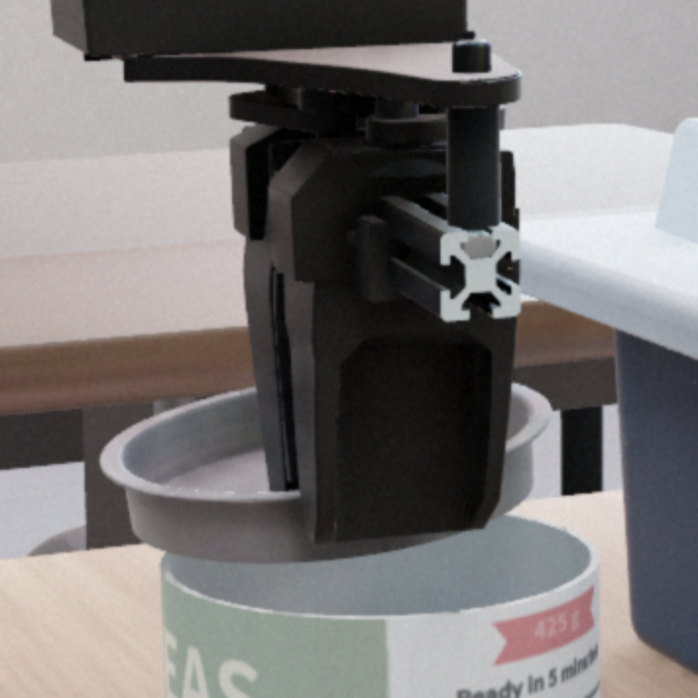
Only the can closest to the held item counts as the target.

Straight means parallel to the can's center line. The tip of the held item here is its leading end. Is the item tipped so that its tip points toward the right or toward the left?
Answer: Its tip points toward the right.
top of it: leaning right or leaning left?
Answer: left
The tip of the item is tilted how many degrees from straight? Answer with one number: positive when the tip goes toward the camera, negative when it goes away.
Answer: -2°
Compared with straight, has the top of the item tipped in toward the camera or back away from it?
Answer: It has tipped 2 degrees in toward the camera.
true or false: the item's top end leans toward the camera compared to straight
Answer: true
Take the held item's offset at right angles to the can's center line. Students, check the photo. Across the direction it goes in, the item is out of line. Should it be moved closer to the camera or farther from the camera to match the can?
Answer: Closer
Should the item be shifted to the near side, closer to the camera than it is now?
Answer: Yes
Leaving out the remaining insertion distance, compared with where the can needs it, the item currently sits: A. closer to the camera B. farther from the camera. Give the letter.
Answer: B
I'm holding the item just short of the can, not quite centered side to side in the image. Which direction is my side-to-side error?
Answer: Leftward.
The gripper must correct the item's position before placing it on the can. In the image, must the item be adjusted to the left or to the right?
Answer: To the right
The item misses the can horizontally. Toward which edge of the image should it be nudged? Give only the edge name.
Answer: right
